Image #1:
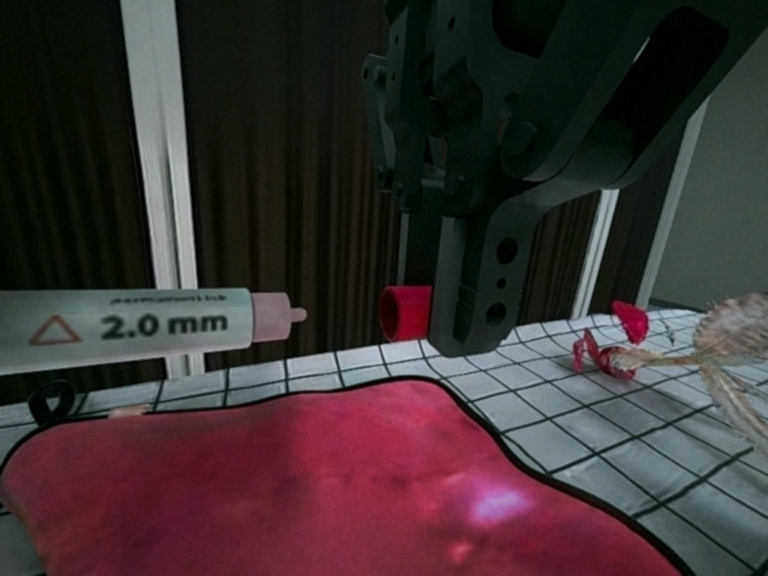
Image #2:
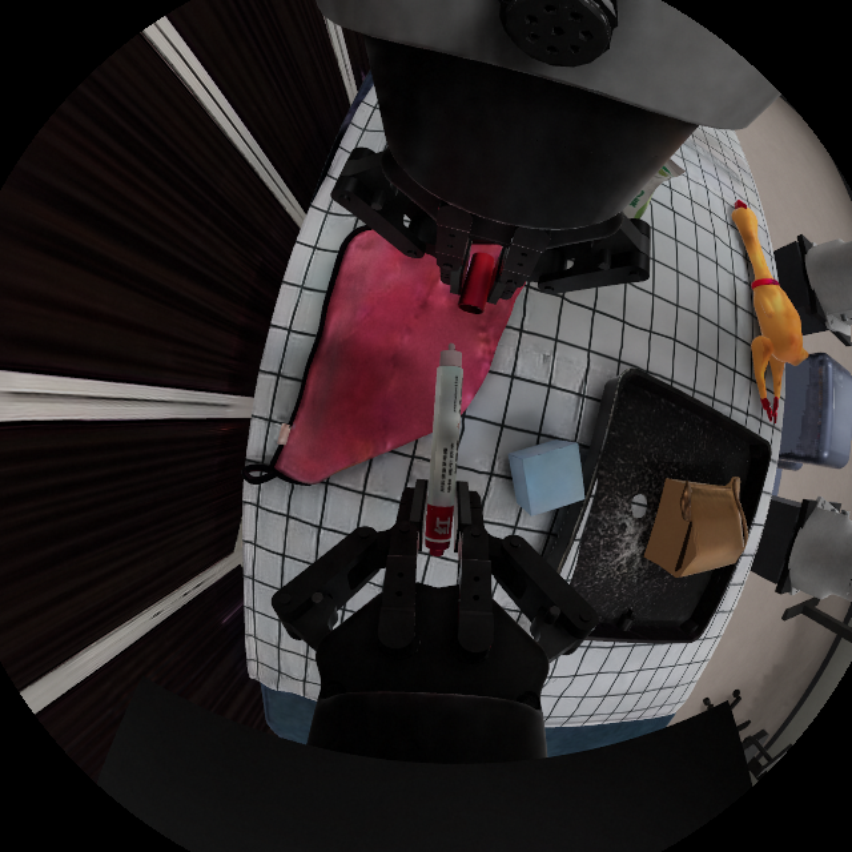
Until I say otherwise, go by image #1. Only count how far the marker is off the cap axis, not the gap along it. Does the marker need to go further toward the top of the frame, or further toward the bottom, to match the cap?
Further toward the bottom
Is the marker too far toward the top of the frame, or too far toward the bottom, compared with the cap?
Too far toward the top
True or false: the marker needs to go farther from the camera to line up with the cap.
False
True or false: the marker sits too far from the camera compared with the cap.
True
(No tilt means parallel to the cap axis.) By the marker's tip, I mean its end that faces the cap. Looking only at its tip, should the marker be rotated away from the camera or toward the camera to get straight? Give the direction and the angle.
Toward the camera, 12°
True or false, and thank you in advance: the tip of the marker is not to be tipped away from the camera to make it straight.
True
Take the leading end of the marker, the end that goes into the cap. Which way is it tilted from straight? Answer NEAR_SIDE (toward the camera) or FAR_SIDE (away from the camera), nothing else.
FAR_SIDE
